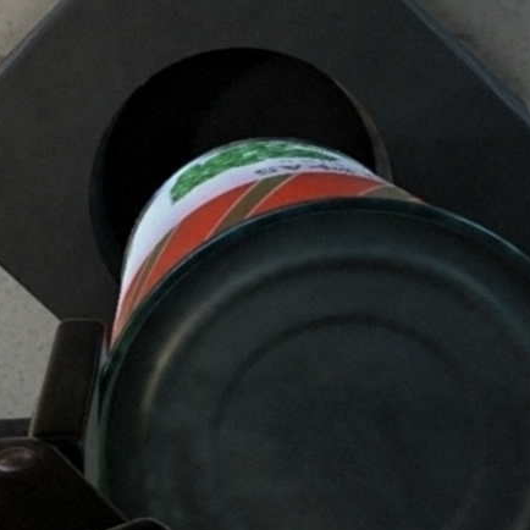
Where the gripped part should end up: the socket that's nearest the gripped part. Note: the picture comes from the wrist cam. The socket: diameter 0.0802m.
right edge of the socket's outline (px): (393, 202)
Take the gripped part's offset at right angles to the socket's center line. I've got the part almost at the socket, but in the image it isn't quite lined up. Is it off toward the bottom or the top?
bottom
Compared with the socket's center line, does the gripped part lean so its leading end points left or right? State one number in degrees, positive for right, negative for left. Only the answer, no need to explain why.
-3
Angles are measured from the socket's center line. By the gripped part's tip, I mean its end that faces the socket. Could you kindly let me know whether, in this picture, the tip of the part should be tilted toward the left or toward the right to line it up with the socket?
The tip should be tilted toward the right.
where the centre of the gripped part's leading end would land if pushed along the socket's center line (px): (268, 269)
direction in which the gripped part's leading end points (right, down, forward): [0.00, -0.14, 0.99]
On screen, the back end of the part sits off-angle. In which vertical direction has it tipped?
Up
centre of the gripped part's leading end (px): (271, 286)
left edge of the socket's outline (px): (88, 199)
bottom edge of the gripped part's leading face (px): (269, 430)
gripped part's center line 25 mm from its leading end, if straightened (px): (276, 315)
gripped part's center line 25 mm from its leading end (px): (282, 311)
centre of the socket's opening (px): (239, 201)
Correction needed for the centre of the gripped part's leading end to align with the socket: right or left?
left
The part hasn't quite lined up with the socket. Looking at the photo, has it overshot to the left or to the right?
It has overshot to the right.
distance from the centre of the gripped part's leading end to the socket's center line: 20.2 mm
